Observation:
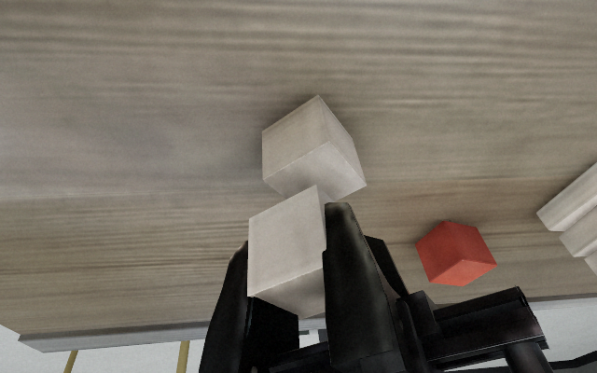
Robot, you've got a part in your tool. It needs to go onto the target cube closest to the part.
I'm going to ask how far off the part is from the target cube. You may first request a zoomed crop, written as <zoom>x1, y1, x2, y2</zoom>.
<zoom>190, 60, 440, 310</zoom>
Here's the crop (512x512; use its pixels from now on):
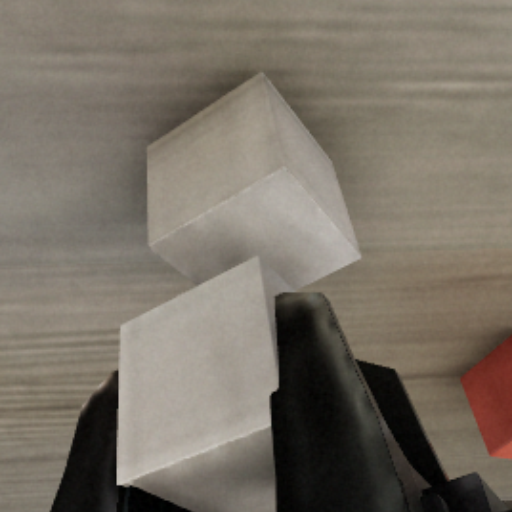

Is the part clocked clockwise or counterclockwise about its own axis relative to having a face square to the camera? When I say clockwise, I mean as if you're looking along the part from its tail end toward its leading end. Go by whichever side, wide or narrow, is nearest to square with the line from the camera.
Counterclockwise

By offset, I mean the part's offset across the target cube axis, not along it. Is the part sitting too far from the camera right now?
Yes

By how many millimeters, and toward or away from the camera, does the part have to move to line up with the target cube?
6.8 mm toward the camera.

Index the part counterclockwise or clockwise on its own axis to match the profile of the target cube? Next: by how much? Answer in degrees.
1° counterclockwise
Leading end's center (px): [233, 329]
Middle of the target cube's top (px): [258, 253]
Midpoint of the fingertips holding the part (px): [240, 360]
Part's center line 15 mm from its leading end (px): [242, 404]
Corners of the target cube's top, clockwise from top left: [146, 247], [285, 166], [363, 258], [237, 320]
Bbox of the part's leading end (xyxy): [119, 253, 340, 387]
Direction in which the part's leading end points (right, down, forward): [-0.08, -0.75, 0.66]
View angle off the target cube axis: 48°
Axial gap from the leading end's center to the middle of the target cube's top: 11.1 mm
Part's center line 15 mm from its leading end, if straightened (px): [242, 404]
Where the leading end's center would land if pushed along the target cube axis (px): [227, 281]
